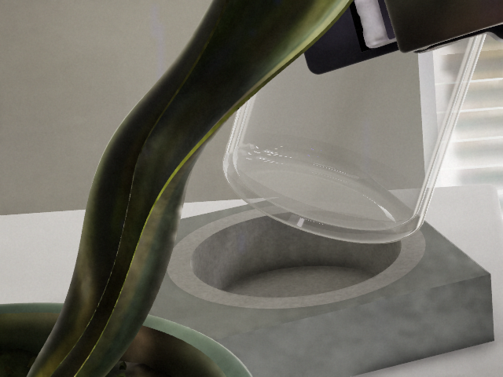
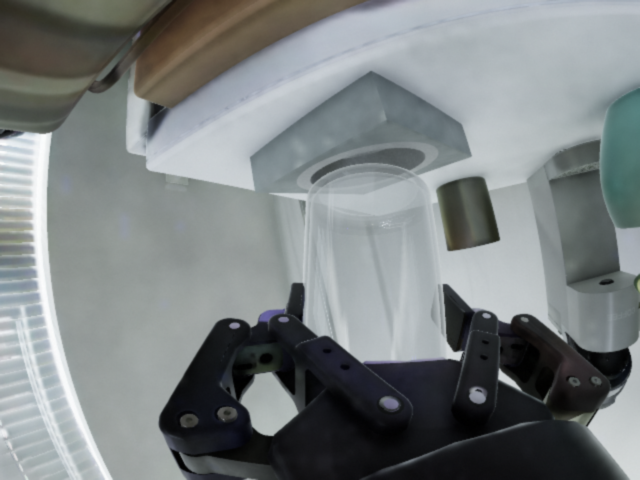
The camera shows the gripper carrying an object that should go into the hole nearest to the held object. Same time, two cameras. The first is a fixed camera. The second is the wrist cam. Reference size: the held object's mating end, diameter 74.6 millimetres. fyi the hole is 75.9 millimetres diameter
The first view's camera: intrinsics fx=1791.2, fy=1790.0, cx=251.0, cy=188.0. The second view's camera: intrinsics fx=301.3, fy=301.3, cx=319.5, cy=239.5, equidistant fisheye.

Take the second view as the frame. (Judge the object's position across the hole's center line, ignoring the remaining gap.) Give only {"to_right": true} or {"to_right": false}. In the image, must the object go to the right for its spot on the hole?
{"to_right": true}
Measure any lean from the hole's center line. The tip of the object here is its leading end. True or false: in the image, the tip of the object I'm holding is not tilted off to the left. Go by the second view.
True
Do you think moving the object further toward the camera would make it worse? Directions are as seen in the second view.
Yes
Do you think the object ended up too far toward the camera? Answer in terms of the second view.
Yes
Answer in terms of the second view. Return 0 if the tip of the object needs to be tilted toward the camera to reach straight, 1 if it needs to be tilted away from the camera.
0
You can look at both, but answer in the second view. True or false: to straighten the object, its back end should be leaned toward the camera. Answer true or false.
false
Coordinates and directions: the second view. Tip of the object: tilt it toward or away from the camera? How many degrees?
Toward, 20°
